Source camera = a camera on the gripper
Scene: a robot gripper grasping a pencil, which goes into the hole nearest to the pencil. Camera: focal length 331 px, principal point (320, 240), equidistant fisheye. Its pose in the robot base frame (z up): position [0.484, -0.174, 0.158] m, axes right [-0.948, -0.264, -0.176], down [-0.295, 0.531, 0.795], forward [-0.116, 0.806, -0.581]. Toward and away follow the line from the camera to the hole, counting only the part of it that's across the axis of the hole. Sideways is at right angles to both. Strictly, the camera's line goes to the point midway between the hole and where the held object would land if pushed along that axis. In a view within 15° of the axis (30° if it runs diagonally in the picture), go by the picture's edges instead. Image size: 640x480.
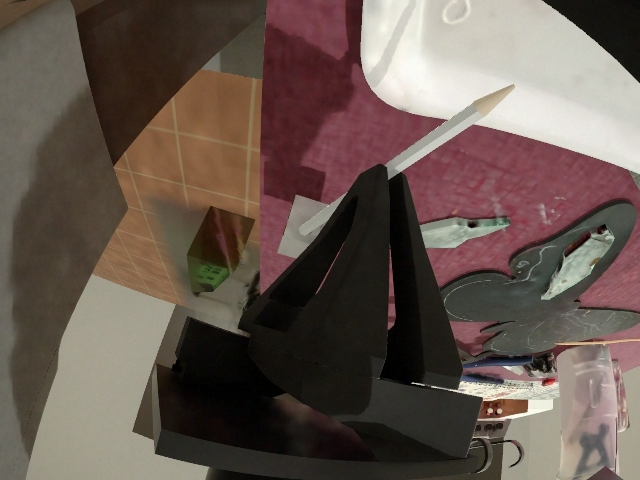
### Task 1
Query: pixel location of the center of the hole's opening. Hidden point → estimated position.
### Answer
(312, 227)
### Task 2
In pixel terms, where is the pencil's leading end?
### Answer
(303, 230)
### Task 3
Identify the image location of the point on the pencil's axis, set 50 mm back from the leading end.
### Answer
(358, 191)
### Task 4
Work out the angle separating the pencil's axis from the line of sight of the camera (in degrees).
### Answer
35°
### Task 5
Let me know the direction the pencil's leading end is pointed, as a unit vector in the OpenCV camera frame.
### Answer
[-0.51, 0.31, 0.80]
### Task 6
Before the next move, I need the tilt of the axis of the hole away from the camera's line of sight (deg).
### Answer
24°
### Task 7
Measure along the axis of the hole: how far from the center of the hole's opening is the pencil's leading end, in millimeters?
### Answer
7.7 mm
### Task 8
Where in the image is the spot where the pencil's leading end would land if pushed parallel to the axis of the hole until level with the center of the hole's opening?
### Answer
(301, 235)
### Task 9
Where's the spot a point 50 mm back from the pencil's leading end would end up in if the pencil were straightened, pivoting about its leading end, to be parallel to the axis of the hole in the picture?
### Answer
(324, 187)
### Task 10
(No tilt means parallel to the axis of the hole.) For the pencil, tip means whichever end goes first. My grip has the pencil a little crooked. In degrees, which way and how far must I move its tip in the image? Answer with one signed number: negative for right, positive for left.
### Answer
-16°
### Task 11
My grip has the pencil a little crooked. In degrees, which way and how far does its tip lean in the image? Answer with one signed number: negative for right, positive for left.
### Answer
16°
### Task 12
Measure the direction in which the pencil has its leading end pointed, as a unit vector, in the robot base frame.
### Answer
[0.30, 0.94, -0.13]
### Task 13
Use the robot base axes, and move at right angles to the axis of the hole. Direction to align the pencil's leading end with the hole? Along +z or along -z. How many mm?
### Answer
-z, 6.5 mm
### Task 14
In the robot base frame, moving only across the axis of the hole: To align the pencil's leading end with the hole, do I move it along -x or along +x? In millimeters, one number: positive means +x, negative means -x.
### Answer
-4.7
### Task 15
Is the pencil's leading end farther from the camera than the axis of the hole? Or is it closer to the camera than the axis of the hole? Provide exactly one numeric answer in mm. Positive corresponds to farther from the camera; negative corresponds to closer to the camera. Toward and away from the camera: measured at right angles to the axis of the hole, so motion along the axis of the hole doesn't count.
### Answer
-7.5
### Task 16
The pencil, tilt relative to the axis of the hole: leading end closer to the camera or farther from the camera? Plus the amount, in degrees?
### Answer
Closer, 9°
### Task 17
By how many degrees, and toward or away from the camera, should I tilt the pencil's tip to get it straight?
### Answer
9 degrees, away from the camera.
